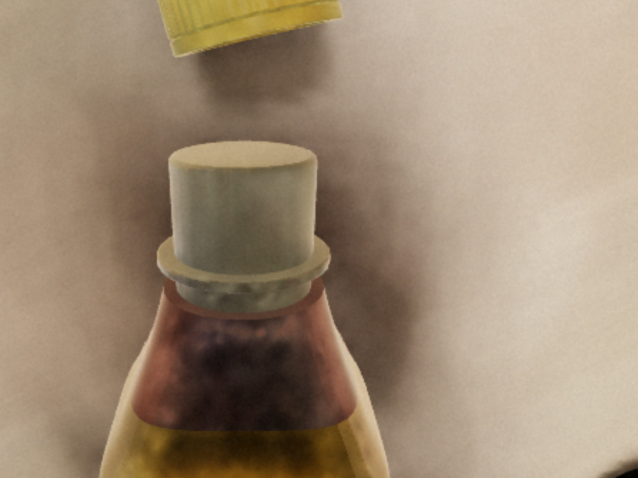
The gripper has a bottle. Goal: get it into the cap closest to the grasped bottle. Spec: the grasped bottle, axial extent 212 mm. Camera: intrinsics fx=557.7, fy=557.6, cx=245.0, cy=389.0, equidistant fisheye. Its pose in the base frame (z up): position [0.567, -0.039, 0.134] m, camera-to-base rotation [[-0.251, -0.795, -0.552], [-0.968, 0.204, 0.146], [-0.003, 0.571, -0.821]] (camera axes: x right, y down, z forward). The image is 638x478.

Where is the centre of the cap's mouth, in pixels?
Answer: [258, 35]

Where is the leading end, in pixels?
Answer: [242, 152]

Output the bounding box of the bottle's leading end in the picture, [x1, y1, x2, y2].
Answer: [168, 140, 316, 168]

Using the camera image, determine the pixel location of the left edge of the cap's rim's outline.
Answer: [187, 54]

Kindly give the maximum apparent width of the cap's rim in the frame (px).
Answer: 148 px

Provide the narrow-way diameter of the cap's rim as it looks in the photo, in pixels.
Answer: 4 px

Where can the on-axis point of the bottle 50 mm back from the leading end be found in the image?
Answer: [244, 389]

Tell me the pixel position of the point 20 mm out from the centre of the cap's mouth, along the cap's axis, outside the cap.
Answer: [285, 139]

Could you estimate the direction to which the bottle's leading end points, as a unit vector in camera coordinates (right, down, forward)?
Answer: [0.00, -0.81, -0.58]

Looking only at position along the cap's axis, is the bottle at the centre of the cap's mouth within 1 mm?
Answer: no

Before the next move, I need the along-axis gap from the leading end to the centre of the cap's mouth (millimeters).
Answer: 19.4 mm

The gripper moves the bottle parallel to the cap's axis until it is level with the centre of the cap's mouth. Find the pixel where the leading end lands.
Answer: [212, 46]

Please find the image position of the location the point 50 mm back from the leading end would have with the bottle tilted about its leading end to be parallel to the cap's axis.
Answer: [302, 385]

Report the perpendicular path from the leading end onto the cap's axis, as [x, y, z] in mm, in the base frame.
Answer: [0.0, -7.8, -6.9]

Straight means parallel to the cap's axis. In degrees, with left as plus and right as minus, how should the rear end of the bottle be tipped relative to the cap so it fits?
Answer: -14.3°

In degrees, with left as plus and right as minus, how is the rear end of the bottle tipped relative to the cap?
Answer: +14.3°

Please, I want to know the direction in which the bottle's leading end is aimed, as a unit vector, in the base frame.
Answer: [0.97, -0.25, 0.01]

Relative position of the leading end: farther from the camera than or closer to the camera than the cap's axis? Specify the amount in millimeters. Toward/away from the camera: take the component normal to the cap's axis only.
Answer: Hard to tell from this view: somewhere between 25.0 mm closer and 1.0 mm closer. A closer look or another angle would help.

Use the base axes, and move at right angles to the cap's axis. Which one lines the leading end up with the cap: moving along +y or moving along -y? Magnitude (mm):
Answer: -y, 7.8 mm

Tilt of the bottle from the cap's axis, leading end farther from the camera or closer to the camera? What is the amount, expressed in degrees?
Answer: closer, 1.0°
